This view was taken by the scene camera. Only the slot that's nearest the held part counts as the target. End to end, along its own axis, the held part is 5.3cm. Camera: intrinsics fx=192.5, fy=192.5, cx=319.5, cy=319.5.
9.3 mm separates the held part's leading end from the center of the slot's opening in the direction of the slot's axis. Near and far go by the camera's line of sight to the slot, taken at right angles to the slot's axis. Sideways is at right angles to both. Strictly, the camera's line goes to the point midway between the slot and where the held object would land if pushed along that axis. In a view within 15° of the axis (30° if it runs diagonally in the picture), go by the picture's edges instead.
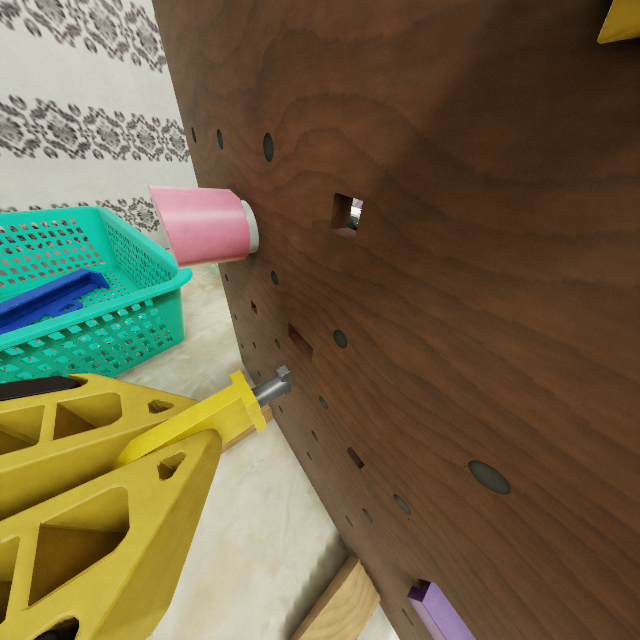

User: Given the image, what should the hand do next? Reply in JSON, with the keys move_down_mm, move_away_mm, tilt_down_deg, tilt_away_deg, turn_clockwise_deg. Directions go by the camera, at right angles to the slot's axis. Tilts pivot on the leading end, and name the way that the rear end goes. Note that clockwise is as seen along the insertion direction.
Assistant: {"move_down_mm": -11.1, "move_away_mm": -5.8, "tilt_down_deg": -2, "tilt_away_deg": -3, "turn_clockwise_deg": 0}

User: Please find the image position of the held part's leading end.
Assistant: (288, 378)

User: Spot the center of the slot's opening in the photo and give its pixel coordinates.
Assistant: (299, 341)

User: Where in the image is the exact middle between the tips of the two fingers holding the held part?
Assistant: (214, 426)

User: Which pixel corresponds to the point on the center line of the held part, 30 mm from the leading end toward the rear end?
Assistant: (212, 425)

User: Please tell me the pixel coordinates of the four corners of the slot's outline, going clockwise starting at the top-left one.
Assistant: (288, 321), (313, 349), (311, 363), (288, 336)

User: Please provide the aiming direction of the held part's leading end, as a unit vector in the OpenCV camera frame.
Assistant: [0.79, -0.39, 0.48]

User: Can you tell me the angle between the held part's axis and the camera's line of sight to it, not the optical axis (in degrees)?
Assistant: 77°

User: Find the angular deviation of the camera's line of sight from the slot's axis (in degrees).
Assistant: 67°

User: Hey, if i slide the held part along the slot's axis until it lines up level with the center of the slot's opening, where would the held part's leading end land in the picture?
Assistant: (306, 367)
